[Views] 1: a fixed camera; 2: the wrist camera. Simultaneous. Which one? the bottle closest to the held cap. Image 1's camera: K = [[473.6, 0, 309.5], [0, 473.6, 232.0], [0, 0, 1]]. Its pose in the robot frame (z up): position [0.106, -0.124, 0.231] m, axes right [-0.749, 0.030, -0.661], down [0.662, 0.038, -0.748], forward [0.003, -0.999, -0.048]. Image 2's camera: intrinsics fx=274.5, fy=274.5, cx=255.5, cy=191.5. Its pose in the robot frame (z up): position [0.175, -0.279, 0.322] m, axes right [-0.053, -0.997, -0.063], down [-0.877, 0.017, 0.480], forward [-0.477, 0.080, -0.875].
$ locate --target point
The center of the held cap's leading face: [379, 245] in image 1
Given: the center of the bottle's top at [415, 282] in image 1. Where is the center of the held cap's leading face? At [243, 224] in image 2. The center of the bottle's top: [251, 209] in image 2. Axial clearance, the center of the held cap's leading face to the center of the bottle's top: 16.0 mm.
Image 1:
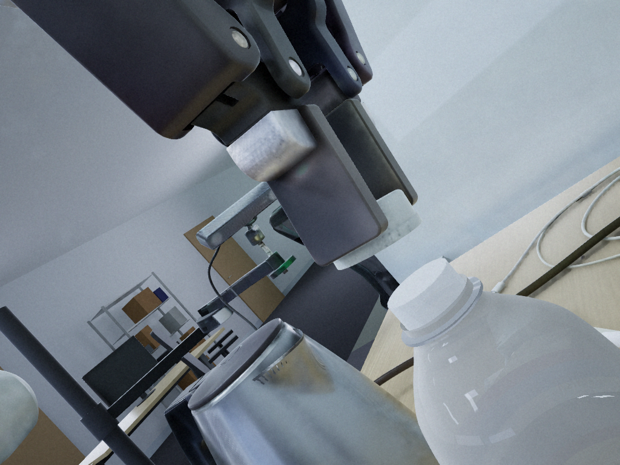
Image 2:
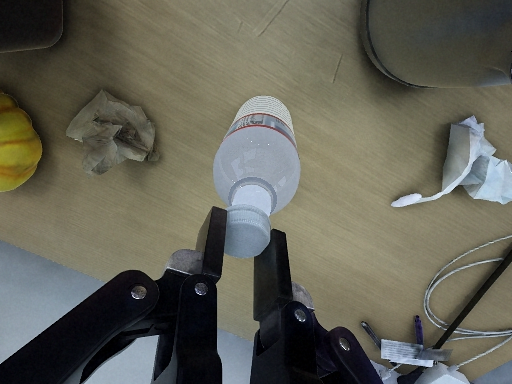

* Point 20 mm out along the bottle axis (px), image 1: [371, 232]
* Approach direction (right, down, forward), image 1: [0.66, 0.75, 0.05]
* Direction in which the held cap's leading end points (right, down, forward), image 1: [0.51, 0.86, 0.01]
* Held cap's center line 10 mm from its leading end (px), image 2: [242, 239]
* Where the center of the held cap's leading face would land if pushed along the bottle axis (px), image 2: [246, 207]
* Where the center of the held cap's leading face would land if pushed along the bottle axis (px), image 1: [415, 286]

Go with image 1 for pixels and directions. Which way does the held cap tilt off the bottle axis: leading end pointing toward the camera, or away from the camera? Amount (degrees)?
Toward, 3°

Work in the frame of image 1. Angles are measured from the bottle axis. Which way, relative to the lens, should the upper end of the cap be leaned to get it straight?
Toward the lens

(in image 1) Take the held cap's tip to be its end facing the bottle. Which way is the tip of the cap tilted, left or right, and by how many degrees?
Left, 10 degrees

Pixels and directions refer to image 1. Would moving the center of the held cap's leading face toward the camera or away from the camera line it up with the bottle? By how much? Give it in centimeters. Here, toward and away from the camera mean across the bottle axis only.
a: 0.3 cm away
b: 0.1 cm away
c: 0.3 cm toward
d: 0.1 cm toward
a

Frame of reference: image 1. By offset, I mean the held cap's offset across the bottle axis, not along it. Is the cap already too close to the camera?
Yes

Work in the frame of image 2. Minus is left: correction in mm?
3 mm

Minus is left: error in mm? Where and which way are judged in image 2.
-3 mm

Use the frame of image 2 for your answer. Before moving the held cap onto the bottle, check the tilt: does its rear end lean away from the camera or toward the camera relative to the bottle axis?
Away

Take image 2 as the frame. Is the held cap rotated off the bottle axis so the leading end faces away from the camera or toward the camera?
Toward
